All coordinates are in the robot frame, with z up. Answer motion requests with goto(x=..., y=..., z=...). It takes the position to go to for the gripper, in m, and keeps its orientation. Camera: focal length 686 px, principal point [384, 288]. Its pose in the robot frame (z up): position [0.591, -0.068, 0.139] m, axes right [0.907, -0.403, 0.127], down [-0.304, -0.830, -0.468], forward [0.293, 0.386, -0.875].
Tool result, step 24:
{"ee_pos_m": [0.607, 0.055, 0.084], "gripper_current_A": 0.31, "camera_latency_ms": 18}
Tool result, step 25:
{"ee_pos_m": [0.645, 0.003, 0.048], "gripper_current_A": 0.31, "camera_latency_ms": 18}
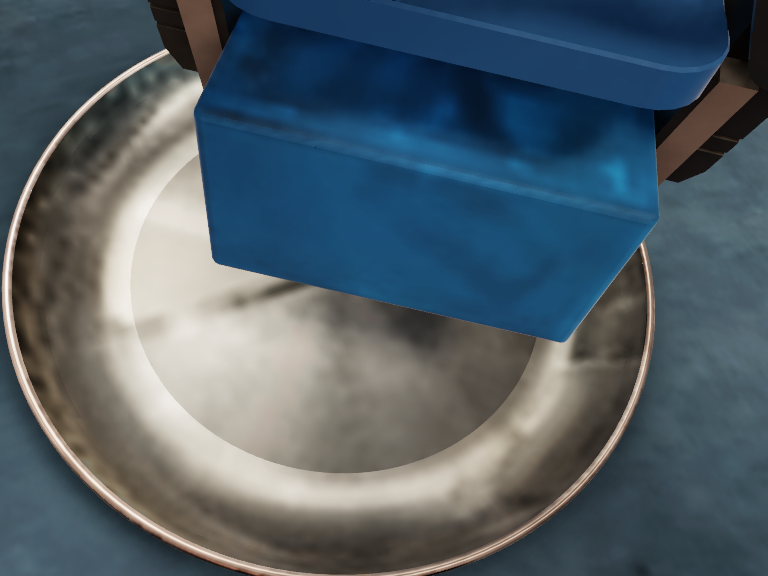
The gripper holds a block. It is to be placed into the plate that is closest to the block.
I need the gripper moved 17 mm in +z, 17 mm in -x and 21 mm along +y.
goto(x=0.628, y=0.024, z=0.065)

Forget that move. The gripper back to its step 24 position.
goto(x=0.607, y=0.055, z=0.084)
